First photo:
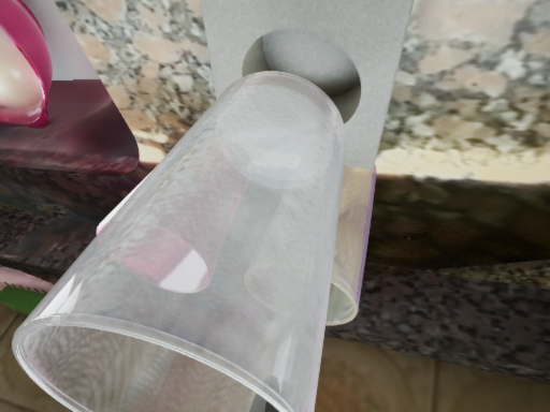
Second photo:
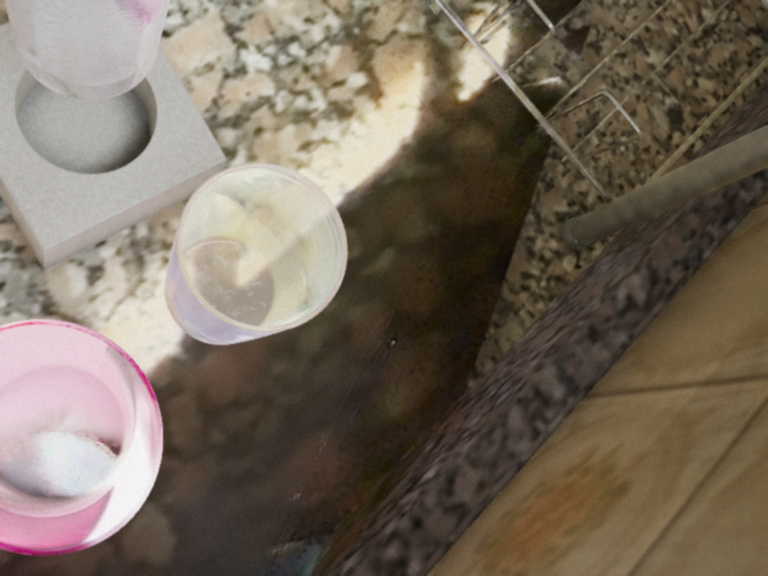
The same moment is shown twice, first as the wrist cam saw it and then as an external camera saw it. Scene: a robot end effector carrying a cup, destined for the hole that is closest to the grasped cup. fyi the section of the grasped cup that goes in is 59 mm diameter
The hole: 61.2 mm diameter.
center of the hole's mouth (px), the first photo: [299, 86]
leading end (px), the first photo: [279, 132]
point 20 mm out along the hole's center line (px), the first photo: [288, 111]
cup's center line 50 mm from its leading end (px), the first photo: [243, 214]
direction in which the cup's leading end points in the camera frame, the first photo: [0.24, -0.66, 0.71]
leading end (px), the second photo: [86, 42]
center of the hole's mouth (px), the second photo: [87, 108]
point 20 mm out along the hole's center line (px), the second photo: [89, 92]
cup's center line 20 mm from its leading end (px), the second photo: [87, 13]
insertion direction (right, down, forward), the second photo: [-0.32, 0.17, 0.93]
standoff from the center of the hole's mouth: 46.4 mm
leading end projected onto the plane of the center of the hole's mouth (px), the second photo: [83, 84]
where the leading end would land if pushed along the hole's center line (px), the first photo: [308, 69]
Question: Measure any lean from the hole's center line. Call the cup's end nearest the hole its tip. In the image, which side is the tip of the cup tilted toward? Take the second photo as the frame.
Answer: Right
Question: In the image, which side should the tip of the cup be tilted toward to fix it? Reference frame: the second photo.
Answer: Left
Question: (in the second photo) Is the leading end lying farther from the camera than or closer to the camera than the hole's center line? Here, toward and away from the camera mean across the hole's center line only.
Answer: farther
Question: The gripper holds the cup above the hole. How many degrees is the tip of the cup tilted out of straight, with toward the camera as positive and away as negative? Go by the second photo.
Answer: +9.7°
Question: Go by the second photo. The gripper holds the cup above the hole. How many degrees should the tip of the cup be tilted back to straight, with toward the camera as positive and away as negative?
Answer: -9.7°
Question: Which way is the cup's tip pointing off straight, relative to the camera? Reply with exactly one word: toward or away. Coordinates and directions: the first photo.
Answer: away
